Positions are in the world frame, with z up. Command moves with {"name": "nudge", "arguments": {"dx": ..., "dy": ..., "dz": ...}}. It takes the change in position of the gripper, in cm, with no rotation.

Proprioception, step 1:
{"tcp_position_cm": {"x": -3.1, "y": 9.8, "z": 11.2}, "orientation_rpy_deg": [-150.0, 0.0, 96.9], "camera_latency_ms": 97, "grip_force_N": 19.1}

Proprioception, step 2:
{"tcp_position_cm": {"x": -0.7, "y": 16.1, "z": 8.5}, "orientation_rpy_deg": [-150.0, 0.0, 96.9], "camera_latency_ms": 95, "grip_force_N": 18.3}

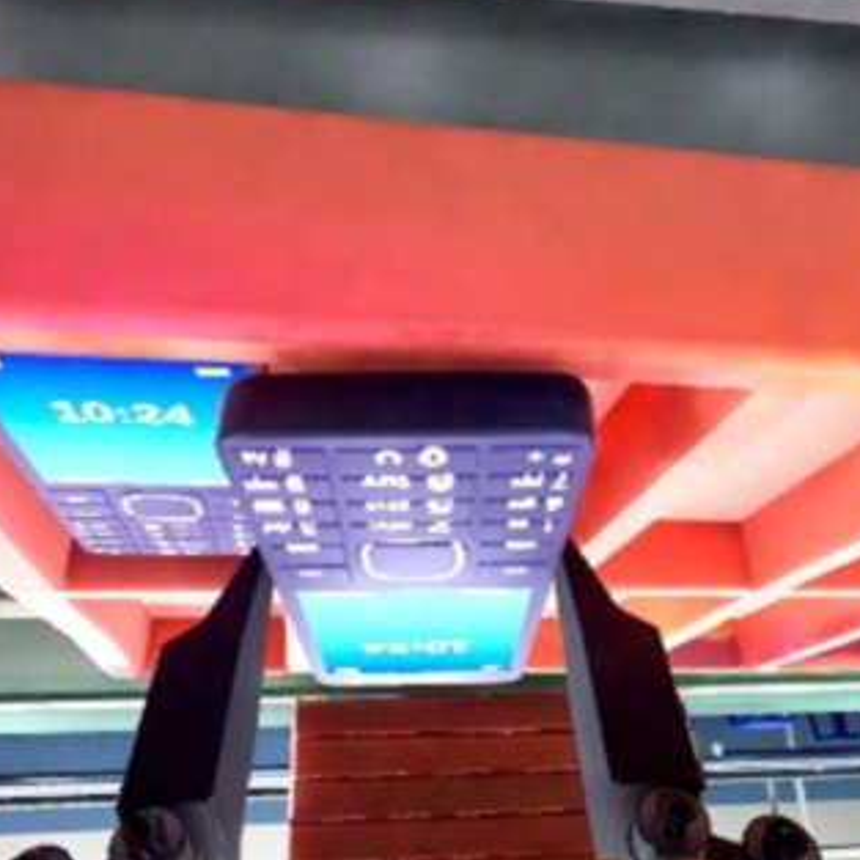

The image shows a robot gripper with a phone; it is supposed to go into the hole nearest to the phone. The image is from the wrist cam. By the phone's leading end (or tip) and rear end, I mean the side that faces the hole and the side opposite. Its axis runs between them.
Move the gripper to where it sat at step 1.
{"name": "nudge", "arguments": {"dx": -2.4, "dy": -6.3, "dz": 2.7}}
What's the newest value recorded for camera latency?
95 ms
